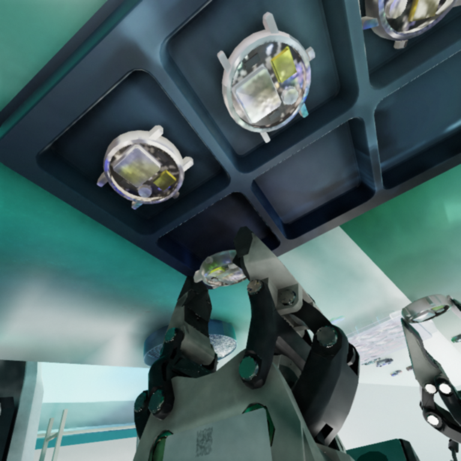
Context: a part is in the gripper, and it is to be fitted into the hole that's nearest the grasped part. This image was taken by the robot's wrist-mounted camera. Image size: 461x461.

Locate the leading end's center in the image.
(226, 262)

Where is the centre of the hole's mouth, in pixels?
(222, 243)

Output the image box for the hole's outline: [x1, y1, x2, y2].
[152, 188, 282, 281]

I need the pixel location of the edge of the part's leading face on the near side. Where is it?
(223, 249)

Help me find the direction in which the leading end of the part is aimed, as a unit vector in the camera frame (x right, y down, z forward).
[-0.20, -0.80, 0.56]

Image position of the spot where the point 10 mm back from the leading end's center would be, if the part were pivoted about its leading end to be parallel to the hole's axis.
(229, 274)

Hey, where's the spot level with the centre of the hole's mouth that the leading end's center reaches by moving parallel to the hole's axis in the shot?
(225, 257)

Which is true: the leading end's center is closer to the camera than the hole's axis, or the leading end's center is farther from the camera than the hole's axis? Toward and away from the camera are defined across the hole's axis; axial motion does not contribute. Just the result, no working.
Farther

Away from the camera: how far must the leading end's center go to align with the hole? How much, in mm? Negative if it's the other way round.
-15

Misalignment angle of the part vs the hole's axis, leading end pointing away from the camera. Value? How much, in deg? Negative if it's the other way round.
-9

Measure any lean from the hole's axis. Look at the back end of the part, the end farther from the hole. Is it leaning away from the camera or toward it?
Away
